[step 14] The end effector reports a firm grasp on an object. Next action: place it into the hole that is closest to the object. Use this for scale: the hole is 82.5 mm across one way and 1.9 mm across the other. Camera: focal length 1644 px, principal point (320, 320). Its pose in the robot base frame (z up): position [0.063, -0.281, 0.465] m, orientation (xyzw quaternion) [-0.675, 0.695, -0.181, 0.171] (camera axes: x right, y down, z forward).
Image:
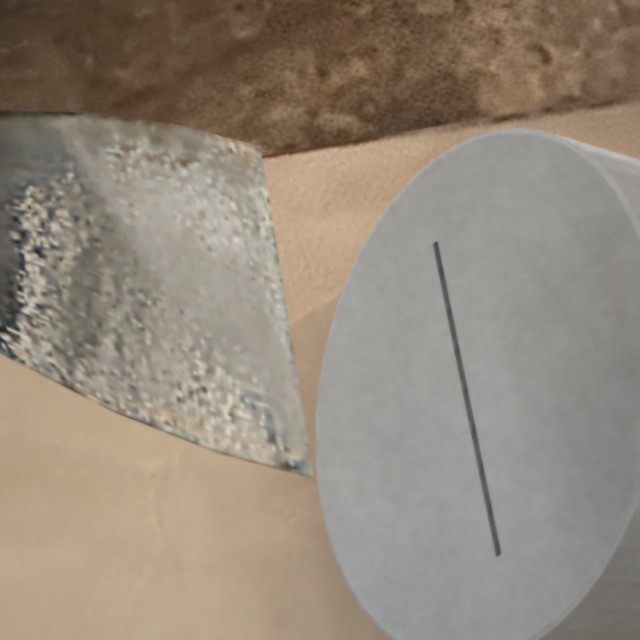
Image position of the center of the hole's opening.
(465, 391)
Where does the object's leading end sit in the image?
(284, 302)
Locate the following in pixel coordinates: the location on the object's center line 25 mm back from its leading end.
(185, 276)
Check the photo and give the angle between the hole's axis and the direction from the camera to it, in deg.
51.7°
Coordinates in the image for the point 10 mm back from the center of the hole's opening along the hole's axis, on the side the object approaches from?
(431, 385)
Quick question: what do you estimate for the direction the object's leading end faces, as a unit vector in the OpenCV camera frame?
[0.78, 0.20, 0.59]
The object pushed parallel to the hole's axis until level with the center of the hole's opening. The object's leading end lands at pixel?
(497, 345)
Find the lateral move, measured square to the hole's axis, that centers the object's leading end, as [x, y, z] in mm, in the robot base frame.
[-5.9, 6.9, -11.4]
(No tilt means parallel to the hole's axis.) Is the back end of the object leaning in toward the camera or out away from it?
toward
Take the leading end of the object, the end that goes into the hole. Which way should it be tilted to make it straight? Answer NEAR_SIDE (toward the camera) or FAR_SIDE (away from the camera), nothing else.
NEAR_SIDE
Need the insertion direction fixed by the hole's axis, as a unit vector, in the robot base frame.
[0.09, -0.83, -0.55]
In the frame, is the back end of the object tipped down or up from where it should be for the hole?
up
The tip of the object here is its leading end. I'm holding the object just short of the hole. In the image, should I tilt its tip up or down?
Up
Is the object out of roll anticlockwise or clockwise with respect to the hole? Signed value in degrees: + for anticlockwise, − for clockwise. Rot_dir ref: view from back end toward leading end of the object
1.4
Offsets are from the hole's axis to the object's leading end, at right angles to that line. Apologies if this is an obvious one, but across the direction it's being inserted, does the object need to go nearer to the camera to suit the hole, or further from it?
further
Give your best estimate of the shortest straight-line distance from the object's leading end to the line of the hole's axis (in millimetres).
14.6 mm
